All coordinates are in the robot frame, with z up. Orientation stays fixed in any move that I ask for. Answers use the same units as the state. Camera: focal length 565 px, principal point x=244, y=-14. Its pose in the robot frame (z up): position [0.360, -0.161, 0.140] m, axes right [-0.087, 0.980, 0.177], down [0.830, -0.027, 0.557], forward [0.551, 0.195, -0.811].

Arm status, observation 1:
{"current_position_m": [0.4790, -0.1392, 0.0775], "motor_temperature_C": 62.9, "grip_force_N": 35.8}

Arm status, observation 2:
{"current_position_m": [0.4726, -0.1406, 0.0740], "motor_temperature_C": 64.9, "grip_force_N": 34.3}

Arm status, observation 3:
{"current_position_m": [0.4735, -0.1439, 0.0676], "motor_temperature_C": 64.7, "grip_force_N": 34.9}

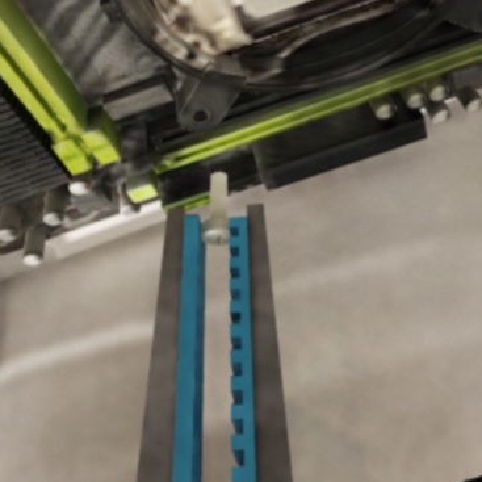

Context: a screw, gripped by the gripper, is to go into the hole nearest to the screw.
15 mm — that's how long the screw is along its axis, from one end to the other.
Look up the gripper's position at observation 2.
[0.4726, -0.1406, 0.0740]

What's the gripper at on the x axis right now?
0.4735
